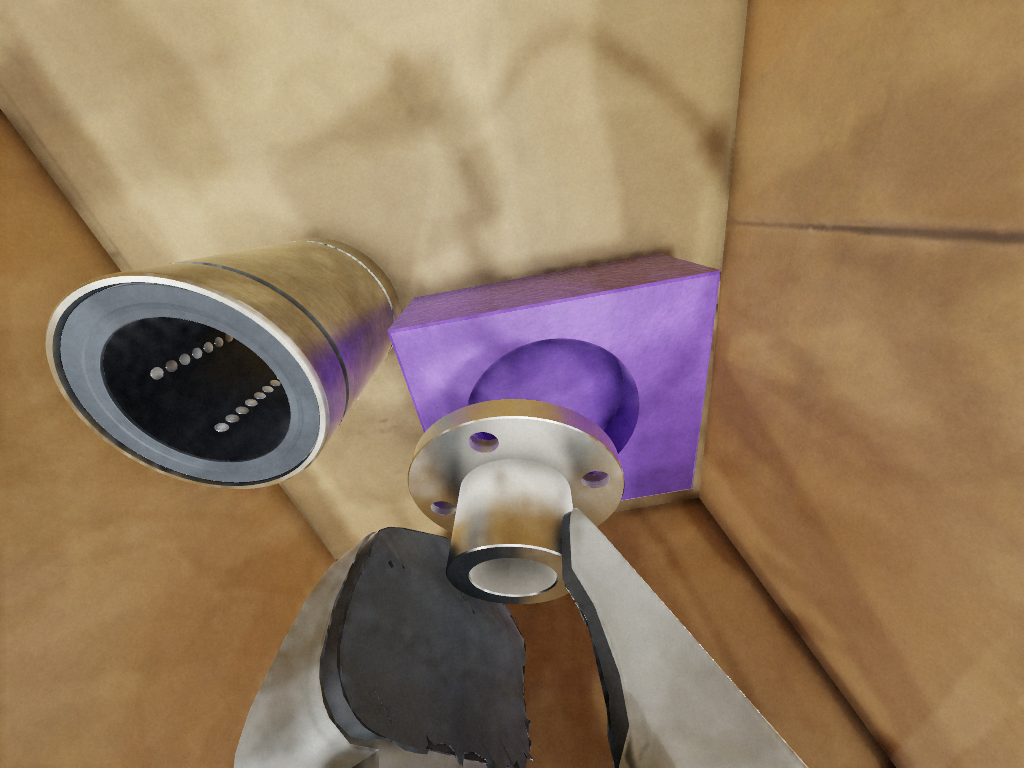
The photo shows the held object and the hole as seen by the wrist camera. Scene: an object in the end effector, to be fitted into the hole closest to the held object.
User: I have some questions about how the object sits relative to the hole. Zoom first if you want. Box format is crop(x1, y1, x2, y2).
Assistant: crop(300, 300, 710, 710)
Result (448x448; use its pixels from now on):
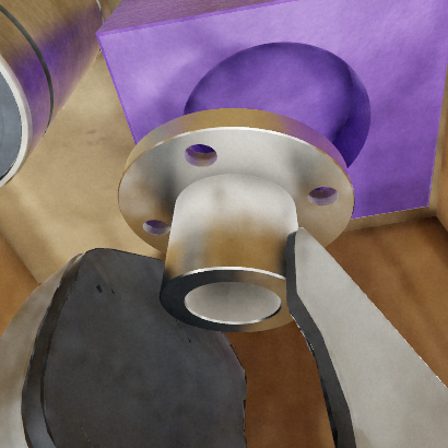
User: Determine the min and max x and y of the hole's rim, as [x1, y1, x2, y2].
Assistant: [181, 42, 370, 202]
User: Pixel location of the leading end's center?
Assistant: (235, 191)
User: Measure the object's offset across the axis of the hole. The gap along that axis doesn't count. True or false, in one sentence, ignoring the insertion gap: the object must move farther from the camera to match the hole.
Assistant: True, it must move farther from the camera.
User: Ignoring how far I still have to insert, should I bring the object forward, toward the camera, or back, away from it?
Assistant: I should bring it back.
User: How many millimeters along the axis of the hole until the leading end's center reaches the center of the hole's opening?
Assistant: 26 mm
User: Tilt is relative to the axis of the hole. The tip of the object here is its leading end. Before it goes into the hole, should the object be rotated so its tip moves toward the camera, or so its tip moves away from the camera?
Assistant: It should be rotated so its tip moves away from the camera.
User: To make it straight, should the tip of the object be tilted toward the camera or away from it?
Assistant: The tip should be tilted 9° away from the camera.
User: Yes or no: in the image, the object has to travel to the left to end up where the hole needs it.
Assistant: No
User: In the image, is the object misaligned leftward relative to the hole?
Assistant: Yes
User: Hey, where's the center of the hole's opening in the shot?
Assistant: (276, 131)
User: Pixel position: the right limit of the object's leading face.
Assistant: (348, 181)
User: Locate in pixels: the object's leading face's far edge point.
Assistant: (253, 248)
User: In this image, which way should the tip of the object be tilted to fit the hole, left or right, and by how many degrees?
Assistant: Left, 7 degrees
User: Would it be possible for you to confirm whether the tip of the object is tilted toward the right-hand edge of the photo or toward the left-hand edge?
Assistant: It is tilted toward the right-hand edge.
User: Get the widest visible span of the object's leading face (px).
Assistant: 224
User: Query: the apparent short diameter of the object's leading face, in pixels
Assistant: 142
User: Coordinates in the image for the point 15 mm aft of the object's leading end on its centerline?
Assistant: (234, 249)
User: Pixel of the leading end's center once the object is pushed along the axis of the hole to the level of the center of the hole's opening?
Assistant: (229, 132)
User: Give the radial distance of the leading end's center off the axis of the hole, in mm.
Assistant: 15
